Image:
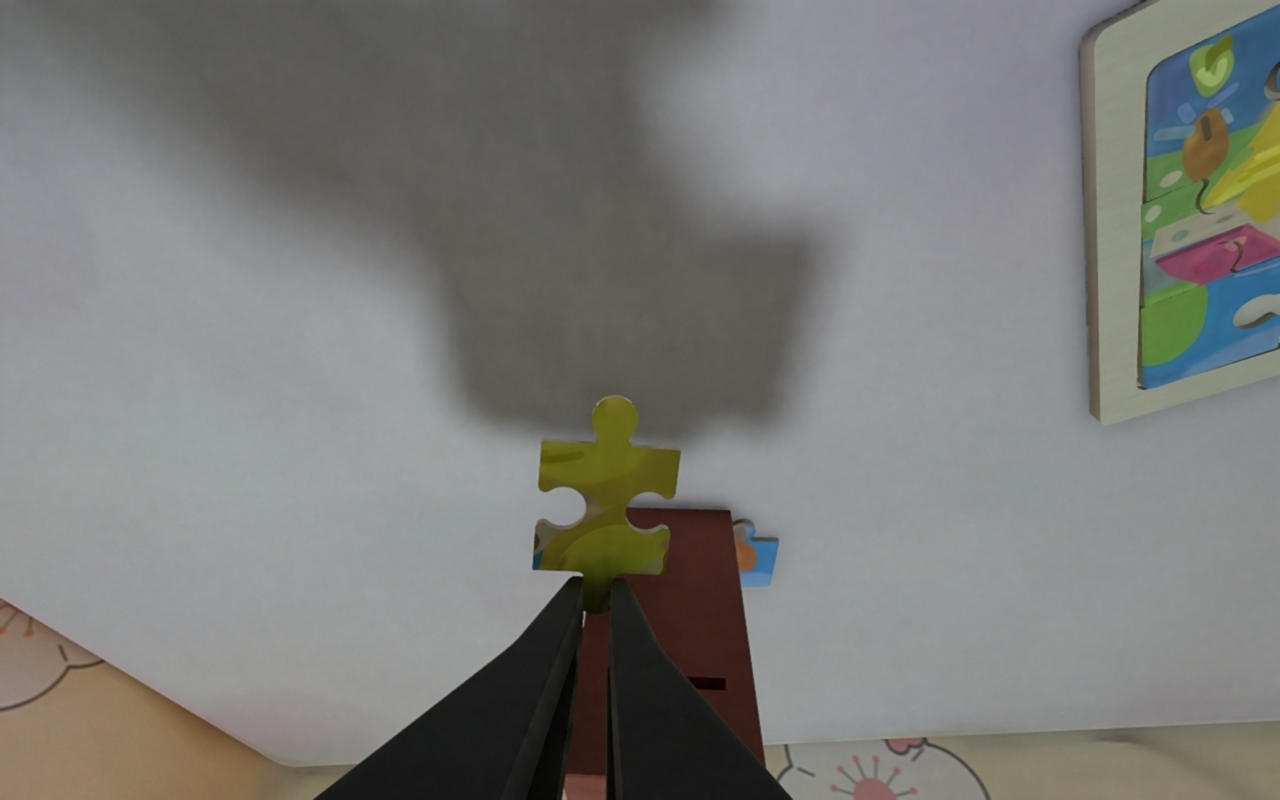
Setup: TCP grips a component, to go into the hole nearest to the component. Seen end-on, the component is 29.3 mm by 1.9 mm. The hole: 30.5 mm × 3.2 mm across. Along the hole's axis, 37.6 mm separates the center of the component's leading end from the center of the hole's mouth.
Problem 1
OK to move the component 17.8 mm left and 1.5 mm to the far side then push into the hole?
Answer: No. That move goes the wrong way. Swing the component's tail end 8.1° left and 23.2° to the near side, pivoting on its leading end. Turn it 8.3° clockwise, as seen from its tail end. Shift the component 17.8 mm right and 1.5 mm to the far side. Then guide it straight in.
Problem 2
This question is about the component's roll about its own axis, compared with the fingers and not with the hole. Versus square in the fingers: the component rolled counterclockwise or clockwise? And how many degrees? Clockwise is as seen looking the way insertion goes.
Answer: Counterclockwise, 5.4°
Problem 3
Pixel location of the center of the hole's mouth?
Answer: [669, 681]
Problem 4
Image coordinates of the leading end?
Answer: [595, 611]
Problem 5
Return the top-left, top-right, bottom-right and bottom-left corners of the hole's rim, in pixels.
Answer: [614, 673], [725, 678], [726, 690], [613, 685]
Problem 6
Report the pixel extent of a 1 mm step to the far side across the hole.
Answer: 3.8
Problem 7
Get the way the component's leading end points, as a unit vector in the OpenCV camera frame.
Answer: [-0.11, 0.98, 0.19]
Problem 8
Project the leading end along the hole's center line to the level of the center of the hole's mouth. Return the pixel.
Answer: [604, 691]
